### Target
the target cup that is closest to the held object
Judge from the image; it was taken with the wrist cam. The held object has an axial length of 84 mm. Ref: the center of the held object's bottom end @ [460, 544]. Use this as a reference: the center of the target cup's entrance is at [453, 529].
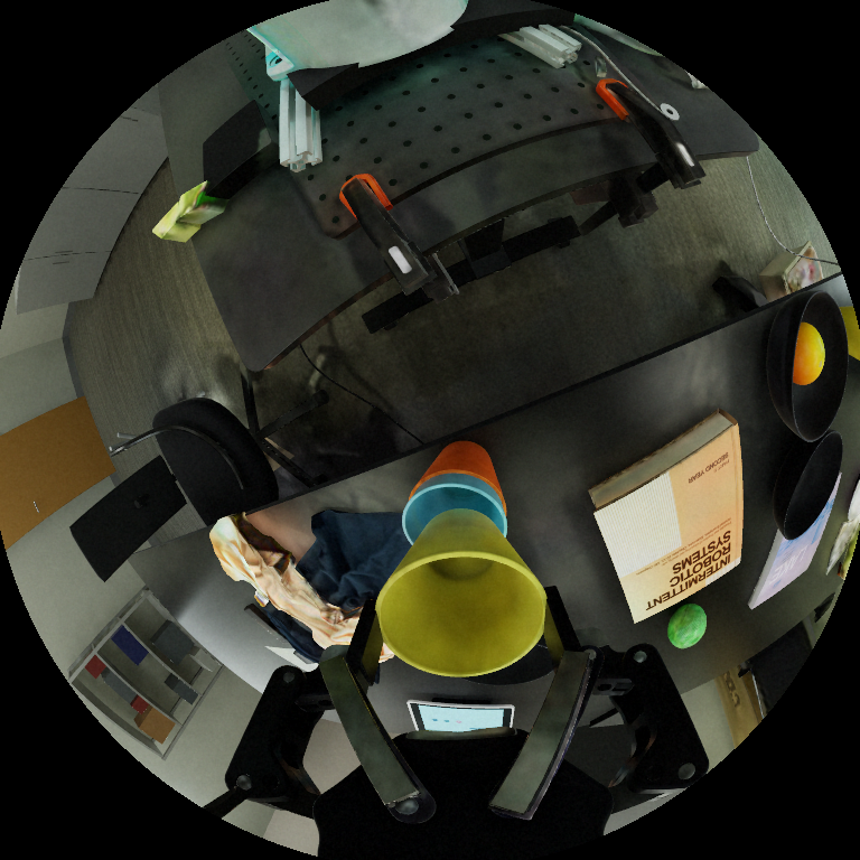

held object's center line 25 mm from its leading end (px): [461, 562]
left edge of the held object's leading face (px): [420, 539]
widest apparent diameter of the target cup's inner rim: 100 px
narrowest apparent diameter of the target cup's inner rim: 75 px
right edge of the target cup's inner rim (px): [503, 535]
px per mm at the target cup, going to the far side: 1.0
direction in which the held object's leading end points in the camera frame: [0.08, -0.09, 0.99]
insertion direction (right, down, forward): [0.18, -0.36, 0.92]
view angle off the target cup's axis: 40°
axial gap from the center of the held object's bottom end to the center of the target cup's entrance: 17.3 mm
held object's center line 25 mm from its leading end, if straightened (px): [456, 571]
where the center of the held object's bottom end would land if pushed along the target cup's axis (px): [462, 529]
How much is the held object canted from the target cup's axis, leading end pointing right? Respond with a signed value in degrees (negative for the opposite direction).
-4
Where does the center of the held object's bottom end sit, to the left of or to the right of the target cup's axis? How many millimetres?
6.7 mm right
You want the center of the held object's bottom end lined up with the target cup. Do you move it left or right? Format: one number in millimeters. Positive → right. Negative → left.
-6.7
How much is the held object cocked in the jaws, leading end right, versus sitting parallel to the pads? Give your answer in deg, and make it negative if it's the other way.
0
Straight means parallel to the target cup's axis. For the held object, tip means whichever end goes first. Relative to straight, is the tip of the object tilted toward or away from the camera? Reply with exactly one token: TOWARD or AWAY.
AWAY
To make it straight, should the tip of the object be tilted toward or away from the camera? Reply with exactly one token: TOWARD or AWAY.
TOWARD
